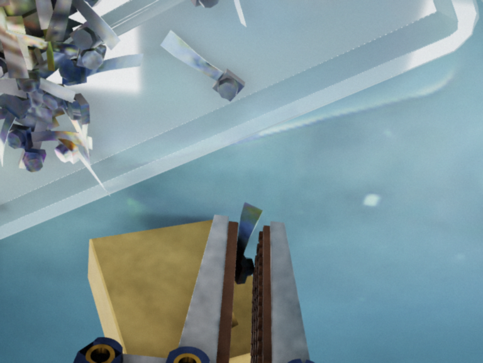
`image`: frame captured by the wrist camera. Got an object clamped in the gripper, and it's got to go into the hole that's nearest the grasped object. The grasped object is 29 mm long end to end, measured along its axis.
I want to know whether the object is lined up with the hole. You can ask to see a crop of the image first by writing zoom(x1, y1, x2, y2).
zoom(140, 163, 340, 363)
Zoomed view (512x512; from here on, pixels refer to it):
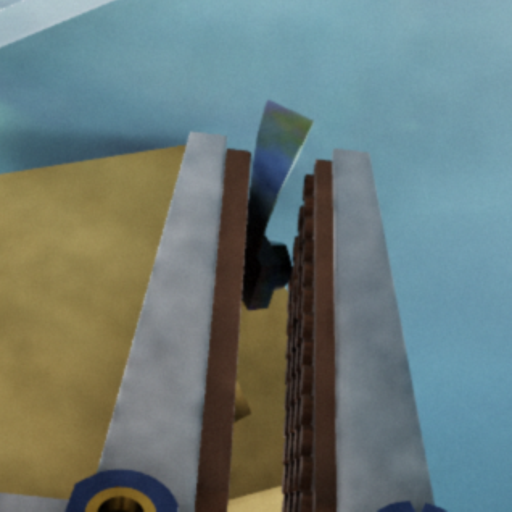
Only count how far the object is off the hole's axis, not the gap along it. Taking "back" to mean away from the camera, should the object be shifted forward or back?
forward
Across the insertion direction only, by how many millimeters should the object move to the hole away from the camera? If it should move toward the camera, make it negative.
-4.8 mm
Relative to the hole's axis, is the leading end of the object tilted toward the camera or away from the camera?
Toward
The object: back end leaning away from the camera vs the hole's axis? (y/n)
Yes
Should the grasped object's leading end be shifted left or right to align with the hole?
Left
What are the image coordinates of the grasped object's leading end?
(254, 287)
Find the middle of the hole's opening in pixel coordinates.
(196, 390)
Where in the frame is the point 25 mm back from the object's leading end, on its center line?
(300, 135)
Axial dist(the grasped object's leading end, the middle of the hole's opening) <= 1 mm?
No
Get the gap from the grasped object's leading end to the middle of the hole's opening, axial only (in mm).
16.5 mm
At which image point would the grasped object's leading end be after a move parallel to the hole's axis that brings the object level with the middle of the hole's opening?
(231, 369)
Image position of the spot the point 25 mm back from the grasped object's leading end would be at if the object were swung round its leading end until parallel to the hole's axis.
(296, 145)
